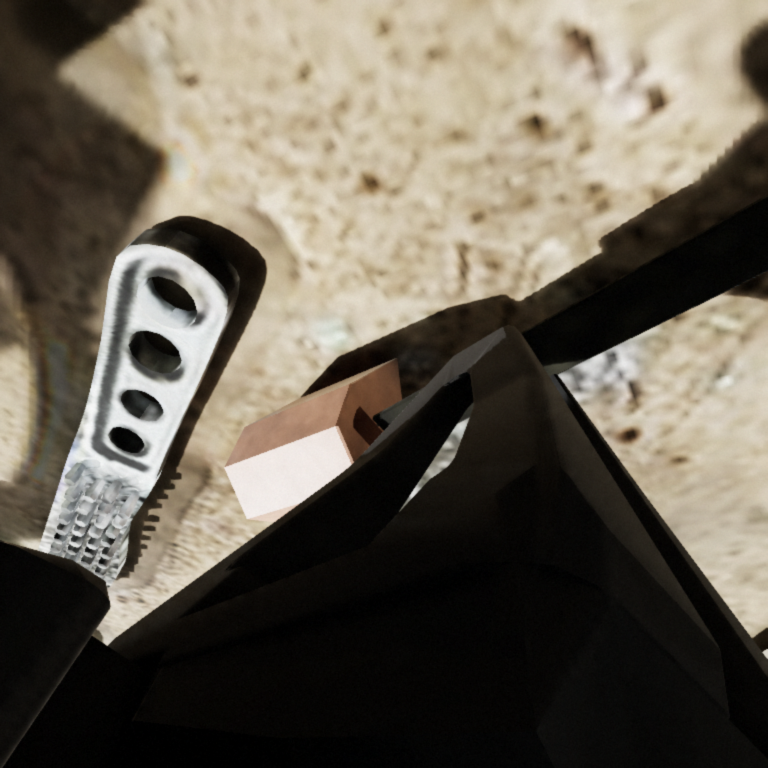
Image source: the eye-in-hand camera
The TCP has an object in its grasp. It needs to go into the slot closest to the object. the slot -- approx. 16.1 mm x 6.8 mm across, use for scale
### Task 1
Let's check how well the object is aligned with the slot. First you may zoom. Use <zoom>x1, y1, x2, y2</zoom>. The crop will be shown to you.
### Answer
<zoom>310, 410, 420, 520</zoom>
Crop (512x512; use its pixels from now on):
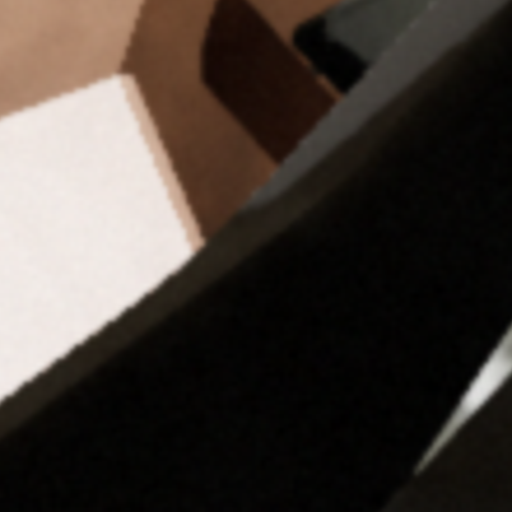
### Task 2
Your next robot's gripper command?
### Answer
Swing the object's back end 7 degrees down in the image and 7 degrees farther from the camera, pivoting on its leading end. Turn it 6 degrees counterclockwise, as seen from its back end. Move the object 2.1 mm farther from the camera. Then guide it straight in.
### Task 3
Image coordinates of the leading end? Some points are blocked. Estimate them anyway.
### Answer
(363, 109)
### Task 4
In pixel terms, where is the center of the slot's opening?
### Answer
(304, 129)
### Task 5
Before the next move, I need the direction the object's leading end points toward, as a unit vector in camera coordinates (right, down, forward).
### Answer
[-0.70, 0.42, 0.58]
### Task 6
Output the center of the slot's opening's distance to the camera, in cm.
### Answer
13.9 cm
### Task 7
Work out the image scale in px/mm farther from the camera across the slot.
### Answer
10.9
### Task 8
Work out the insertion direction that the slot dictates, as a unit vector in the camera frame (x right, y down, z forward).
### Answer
[-0.81, 0.32, 0.50]
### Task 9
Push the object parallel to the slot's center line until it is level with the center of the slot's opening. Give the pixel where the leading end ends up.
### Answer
(283, 137)
